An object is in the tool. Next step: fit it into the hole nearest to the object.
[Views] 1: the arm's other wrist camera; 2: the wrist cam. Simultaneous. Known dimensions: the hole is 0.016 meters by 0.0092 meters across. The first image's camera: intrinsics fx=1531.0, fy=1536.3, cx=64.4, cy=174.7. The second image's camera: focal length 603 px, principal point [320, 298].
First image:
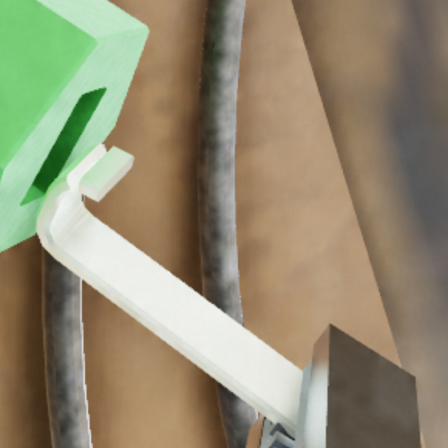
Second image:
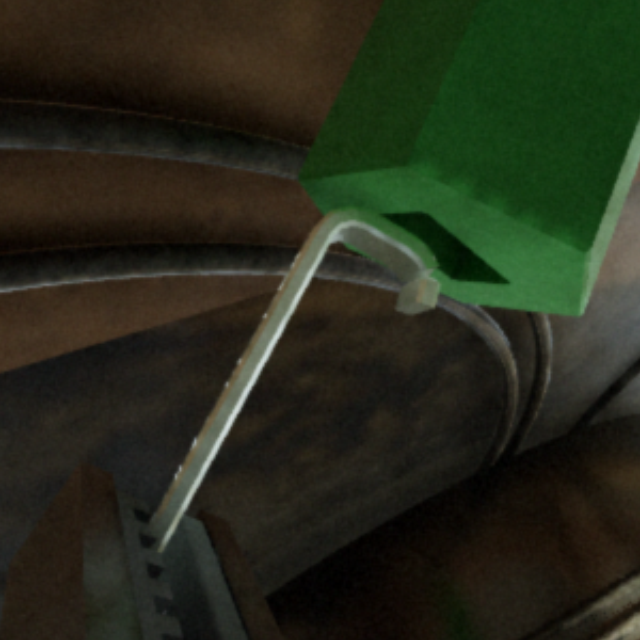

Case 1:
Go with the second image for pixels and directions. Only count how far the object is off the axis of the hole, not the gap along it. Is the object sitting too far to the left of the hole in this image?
Yes

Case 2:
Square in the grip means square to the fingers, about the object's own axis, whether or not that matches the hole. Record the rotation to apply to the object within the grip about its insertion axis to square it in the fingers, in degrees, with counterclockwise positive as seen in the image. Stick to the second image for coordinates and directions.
-24.1°

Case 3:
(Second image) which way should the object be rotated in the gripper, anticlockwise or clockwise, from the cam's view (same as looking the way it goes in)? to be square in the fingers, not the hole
clockwise

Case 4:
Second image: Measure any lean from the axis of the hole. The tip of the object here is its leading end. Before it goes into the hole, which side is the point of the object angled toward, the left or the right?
It's angled toward the right.

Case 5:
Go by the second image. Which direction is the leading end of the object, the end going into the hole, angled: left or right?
right

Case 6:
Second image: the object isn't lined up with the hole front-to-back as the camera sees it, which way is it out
forward, toward the camera

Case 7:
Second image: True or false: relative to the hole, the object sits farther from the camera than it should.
False

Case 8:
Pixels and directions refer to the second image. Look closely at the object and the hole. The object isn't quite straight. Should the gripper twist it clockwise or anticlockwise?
clockwise

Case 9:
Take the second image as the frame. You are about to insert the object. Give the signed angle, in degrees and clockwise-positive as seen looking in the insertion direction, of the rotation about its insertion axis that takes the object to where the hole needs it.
+27.1°

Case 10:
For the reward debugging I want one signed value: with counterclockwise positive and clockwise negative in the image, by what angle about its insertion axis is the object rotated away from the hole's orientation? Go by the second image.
27.1°
